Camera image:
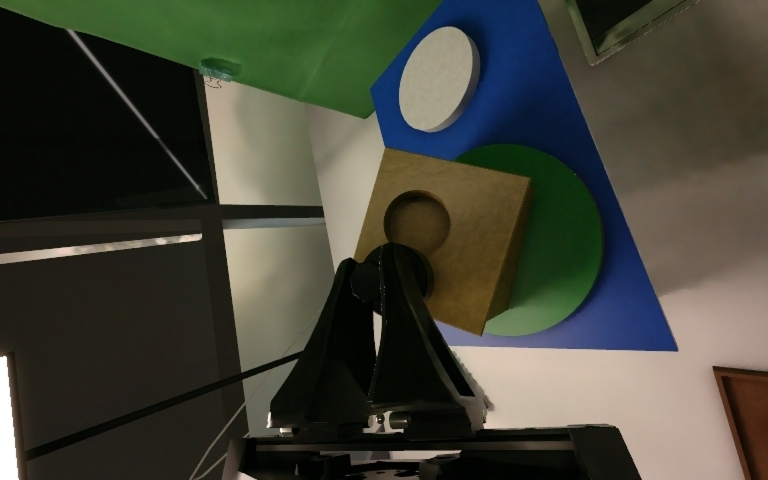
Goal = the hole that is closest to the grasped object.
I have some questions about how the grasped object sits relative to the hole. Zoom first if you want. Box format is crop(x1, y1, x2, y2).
crop(270, 60, 600, 390)
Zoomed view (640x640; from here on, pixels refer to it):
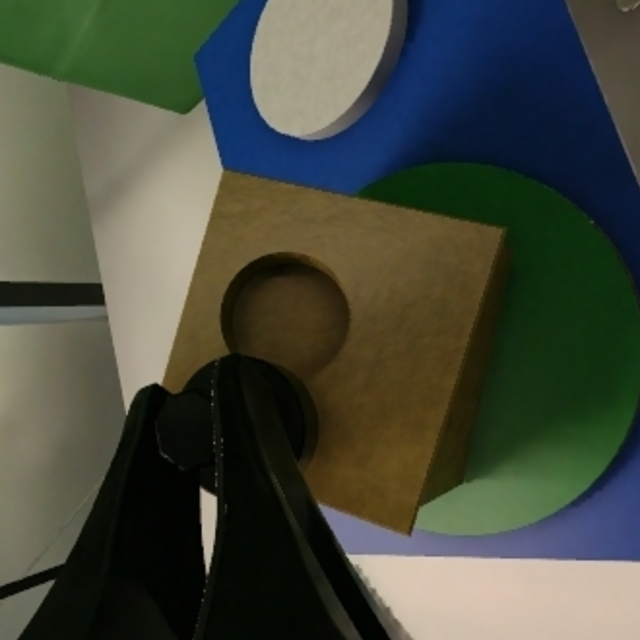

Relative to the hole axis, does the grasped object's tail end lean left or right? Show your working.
Leading end at (254, 426)
30 mm back along its center line: (212, 428)
If it were straight, that would be at (233, 440)
The difference has a component of 21.8 px left
At about 3.71 px/mm, that's 21.8 / 3.71 = 5.9 mm
Its tail end leans asin(5.9 / 30) = 11° that way, so its leading end points right
=> left

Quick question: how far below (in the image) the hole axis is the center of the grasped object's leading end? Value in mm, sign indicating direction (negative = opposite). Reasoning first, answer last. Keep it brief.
Leading end at (254, 426), hole at (283, 316)
Gap along the axis ≈ 6.9 mm
Pushed straight in, it lands at (258, 423)
Its miss has a component of 107.2 px toward the bottom of the picture
Scale that way ≈ 3.05 px/mm
Offset = 107.2 / 3.05 = 35.1 mm
=> 35.1

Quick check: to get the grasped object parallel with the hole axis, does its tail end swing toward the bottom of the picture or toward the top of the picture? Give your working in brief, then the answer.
Leading end at (254, 426)
30 mm back along its center line: (212, 428)
If it were straight, that would be at (233, 440)
The difference has a component of 10.4 px toward the top of the picture
At about 3.84 px/mm, that's 10.4 / 3.84 = 2.7 mm
Its tail end leans asin(2.7 / 30) = 5° that way, so its leading end points toward the bottom of the picture
=> down

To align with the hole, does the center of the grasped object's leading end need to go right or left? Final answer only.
right

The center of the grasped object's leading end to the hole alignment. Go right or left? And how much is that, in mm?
right, 8.3 mm
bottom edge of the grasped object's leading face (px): (252, 494)
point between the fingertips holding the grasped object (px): (199, 384)
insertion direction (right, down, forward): [0.25, 0.03, 0.97]
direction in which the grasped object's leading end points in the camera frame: [0.43, 0.11, 0.90]
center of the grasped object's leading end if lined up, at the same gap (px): (280, 314)
